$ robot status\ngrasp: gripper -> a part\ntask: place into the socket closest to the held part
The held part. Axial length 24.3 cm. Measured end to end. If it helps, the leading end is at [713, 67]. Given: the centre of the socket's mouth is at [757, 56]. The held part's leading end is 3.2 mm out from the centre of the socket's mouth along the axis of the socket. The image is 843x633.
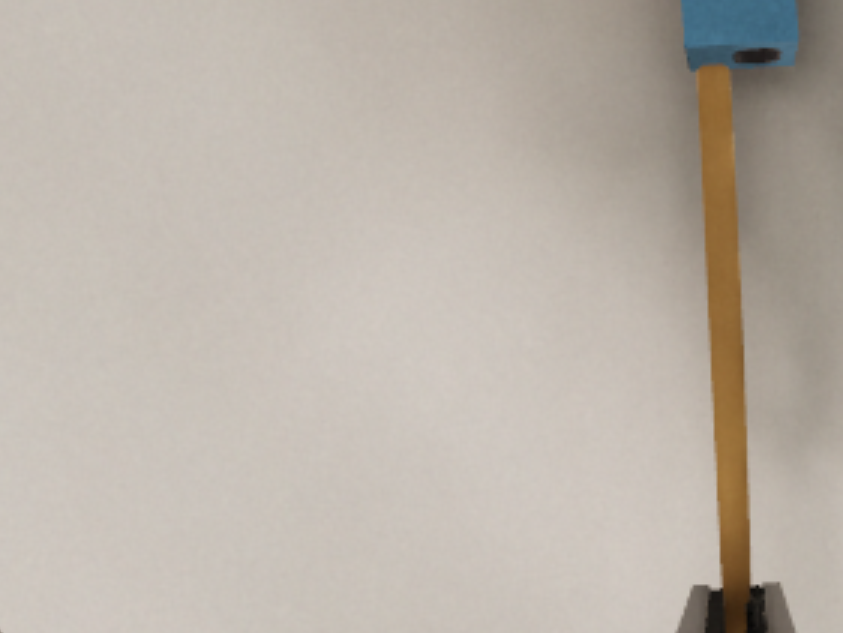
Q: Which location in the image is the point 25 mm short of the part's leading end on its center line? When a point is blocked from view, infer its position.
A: [719, 185]
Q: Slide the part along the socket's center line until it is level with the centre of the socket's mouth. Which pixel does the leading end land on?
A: [712, 53]
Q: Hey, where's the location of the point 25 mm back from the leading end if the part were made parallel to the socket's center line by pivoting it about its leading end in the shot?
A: [719, 184]
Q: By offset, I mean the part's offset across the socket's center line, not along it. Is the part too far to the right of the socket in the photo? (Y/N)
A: N
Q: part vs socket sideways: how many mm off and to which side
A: 9.5 mm, left
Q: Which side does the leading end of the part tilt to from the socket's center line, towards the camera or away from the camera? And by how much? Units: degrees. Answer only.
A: 3 degrees towards
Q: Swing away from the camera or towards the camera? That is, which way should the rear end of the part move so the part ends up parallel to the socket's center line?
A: towards
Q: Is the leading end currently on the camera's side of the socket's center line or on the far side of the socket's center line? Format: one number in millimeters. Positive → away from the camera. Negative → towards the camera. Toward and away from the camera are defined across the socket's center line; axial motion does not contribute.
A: -3.6
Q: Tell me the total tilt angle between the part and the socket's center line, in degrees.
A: 3
